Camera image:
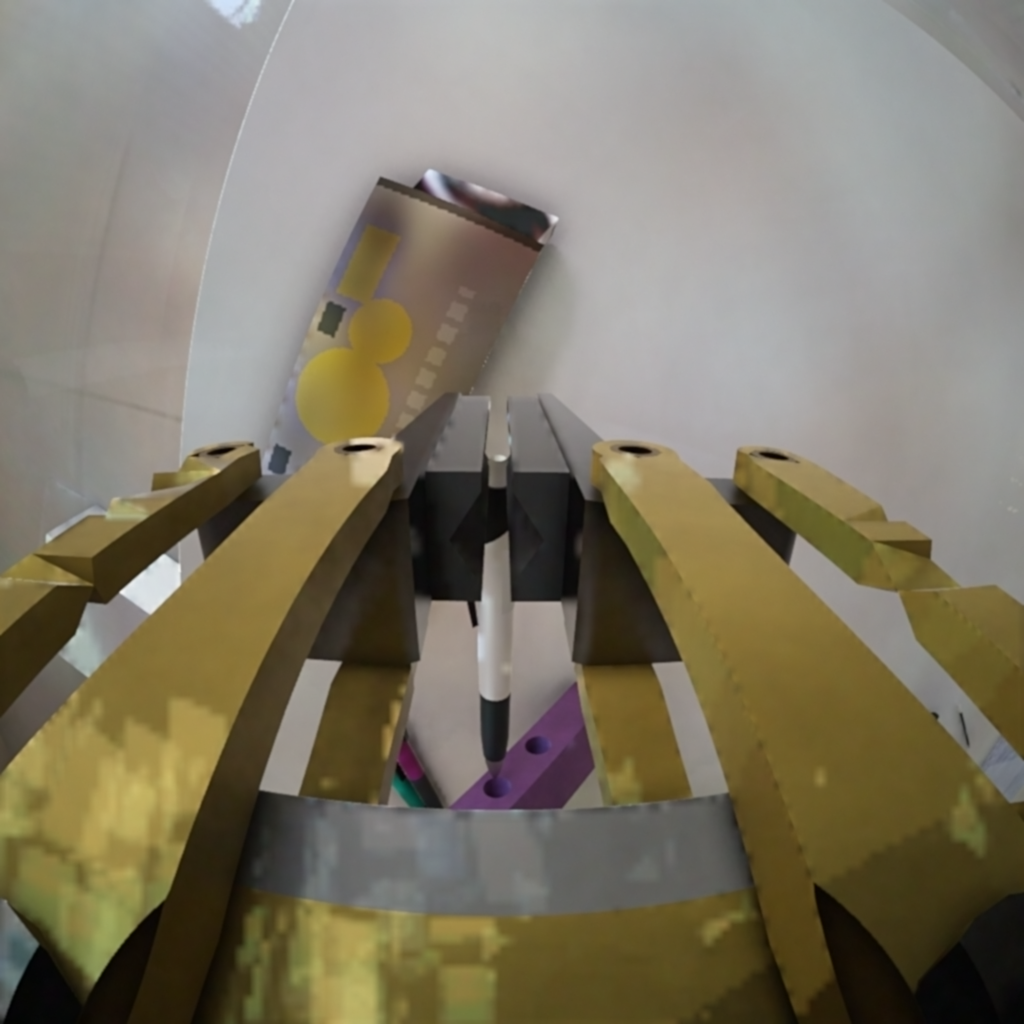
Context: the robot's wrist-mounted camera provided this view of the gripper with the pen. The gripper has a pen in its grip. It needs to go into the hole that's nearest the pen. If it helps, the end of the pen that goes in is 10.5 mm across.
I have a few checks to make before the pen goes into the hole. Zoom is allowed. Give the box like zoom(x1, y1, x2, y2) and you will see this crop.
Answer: zoom(450, 700, 580, 830)
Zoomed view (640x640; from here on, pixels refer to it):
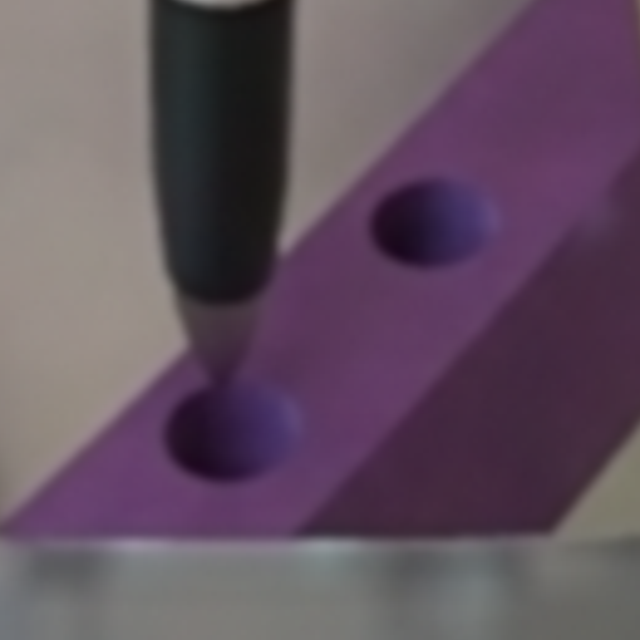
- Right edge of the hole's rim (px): (300, 419)
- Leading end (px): (219, 380)
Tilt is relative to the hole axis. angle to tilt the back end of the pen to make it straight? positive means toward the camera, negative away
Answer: -8°
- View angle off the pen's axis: 34°
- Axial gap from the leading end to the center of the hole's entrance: 7 mm
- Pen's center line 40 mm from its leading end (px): (221, 83)
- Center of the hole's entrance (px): (231, 431)
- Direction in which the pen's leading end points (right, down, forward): [-0.03, 0.89, 0.45]
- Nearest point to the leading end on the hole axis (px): (221, 380)
